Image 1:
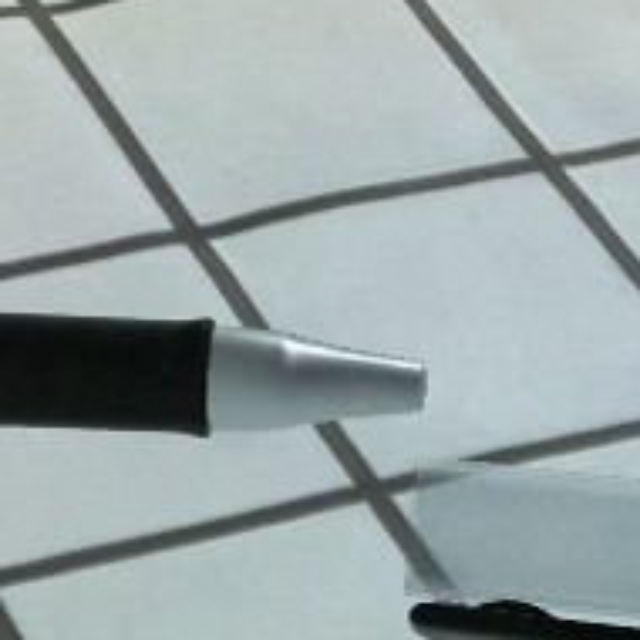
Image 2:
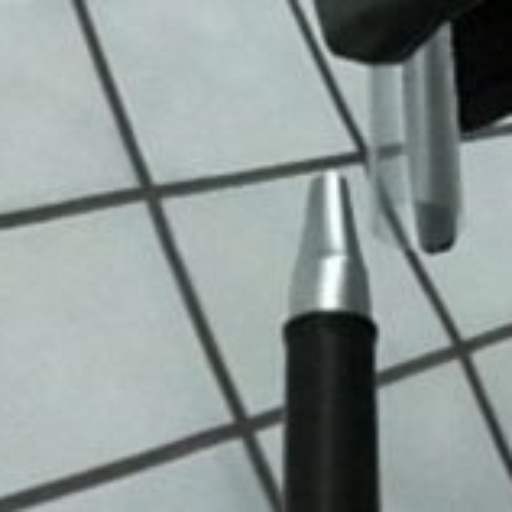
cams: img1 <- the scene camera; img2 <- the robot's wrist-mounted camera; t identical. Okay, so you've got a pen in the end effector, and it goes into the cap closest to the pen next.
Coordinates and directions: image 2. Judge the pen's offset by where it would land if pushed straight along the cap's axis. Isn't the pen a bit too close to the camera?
Yes

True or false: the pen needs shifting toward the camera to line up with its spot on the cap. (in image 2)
False

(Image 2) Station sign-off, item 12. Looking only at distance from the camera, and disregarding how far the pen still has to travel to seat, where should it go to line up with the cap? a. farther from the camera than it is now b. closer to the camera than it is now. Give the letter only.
a

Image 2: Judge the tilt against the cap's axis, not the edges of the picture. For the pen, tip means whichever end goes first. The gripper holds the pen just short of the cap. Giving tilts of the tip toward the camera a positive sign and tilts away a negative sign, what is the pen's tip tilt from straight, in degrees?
+3°

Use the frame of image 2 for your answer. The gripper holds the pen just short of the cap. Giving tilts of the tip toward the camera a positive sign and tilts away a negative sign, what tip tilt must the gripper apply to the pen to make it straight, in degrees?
-3°

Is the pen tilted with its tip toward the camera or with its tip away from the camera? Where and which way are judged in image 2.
It's tilted 3° with its tip toward the camera.

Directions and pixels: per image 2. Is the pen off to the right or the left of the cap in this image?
The left

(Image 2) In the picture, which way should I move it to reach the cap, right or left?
right

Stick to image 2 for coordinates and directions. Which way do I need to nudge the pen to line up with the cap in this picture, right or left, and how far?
Right, 9 mm
